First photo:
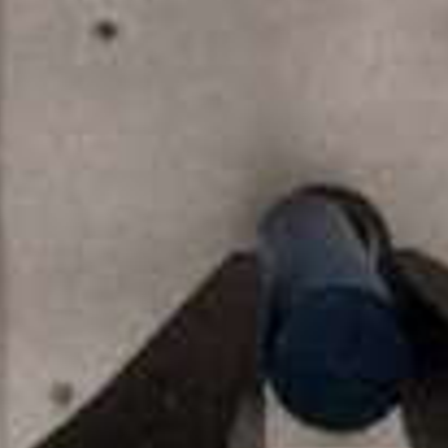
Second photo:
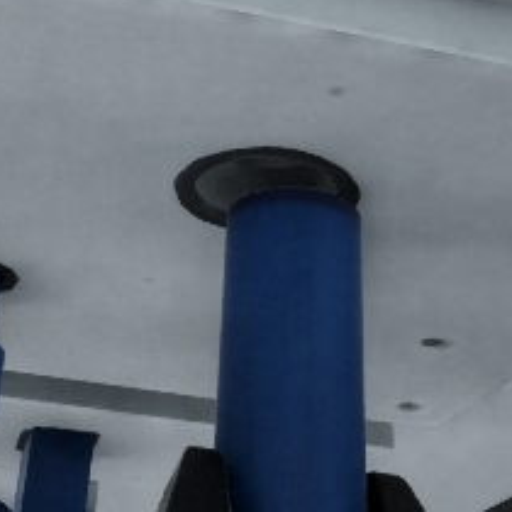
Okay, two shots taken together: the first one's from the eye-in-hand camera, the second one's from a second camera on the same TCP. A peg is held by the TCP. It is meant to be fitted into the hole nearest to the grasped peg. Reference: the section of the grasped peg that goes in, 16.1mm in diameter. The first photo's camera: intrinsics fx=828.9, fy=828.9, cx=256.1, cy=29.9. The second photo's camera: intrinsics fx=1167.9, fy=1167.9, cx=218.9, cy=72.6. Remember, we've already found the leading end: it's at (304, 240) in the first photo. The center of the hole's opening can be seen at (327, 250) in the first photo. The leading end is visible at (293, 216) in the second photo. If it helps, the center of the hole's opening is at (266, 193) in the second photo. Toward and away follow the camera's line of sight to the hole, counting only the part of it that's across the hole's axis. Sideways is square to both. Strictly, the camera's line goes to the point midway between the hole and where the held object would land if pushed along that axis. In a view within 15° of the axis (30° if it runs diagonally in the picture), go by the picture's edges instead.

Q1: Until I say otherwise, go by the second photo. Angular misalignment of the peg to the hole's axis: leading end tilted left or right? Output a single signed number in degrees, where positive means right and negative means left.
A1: 0
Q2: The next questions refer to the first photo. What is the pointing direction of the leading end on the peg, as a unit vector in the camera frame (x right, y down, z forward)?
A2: [-0.02, 0.00, 1.00]
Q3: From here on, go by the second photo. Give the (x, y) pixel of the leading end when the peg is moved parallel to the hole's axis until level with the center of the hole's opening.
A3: (294, 207)
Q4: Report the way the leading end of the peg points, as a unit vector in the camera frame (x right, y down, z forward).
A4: [0.05, -0.83, 0.56]
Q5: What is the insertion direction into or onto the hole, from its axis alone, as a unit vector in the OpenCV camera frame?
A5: [0.06, -0.83, 0.55]
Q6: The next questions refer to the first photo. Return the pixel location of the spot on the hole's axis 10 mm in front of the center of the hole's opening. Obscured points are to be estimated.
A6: (334, 267)
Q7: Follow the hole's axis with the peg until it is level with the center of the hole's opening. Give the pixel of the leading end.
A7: (303, 238)
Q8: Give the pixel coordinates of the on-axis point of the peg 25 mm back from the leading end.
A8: (318, 286)
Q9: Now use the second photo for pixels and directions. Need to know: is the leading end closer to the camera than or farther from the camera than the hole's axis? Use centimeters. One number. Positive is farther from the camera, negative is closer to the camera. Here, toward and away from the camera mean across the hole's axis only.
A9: 0.32
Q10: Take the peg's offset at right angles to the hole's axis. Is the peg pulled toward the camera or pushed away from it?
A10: pushed
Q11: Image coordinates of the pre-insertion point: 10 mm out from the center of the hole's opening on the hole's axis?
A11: (263, 272)
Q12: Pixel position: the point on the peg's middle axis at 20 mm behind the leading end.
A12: (290, 378)
